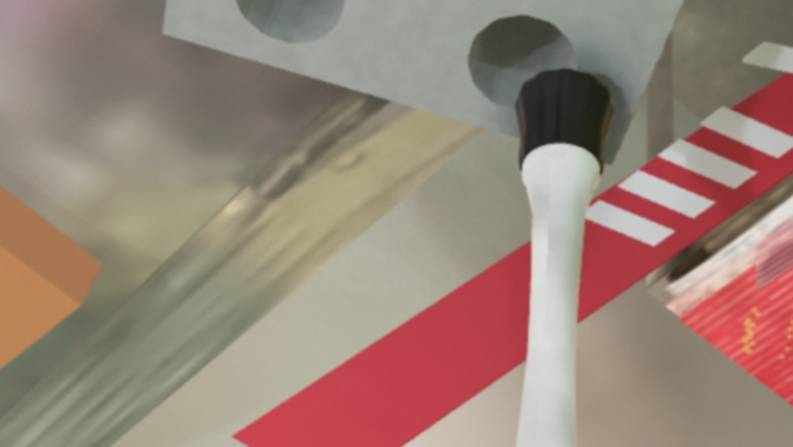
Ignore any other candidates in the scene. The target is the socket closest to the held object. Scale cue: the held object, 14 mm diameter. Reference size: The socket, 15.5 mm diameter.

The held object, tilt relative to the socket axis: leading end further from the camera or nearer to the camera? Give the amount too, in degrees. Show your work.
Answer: Leading end at x=564, y=100
50 mm back along its center line: x=548, y=401
If it were straight, that would be at x=548, y=338
The difference has a component of 71.3 px further from the camera
At about 5.97 px/mm, that's 71.3 / 5.97 = 11.9 mm
Its back end leans asin(11.9 / 50) = 14° that way, so its leading end points nearer to the camera
=> Nearer, 14°

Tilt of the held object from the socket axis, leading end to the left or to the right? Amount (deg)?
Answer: Left, 1°

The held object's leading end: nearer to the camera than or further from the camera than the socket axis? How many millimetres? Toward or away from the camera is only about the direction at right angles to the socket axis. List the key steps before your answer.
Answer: Leading end at x=564, y=100, socket at x=522, y=64
Gap along the axis ≈ 3.0 mm
Pushed straight in, it lands at x=565, y=89
Its miss has a component of 20.7 px further from the camera
Scale that way ≈ 5.99 px/mm
Offset = 20.7 / 5.99 = 3.5 mm
=> Further, 3.5 mm

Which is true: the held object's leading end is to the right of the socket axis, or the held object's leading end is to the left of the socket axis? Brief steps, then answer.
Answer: Leading end at x=564, y=100, socket at x=522, y=64
Gap along the axis ≈ 3.0 mm
Pushed straight in, it lands at x=565, y=89
Its miss has a component of 45.5 px to the right
Scale that way ≈ 6.91 px/mm
Offset = 45.5 / 6.91 = 6.6 mm
=> Right

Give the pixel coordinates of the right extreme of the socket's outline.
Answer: x=576, y=69

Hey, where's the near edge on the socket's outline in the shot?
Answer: x=526, y=15

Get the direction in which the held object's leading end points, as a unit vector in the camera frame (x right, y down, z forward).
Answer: [0.05, -0.84, 0.55]

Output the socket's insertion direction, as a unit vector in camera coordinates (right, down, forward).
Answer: [0.05, -0.68, 0.73]

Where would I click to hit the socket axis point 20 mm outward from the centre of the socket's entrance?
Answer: x=512, y=144
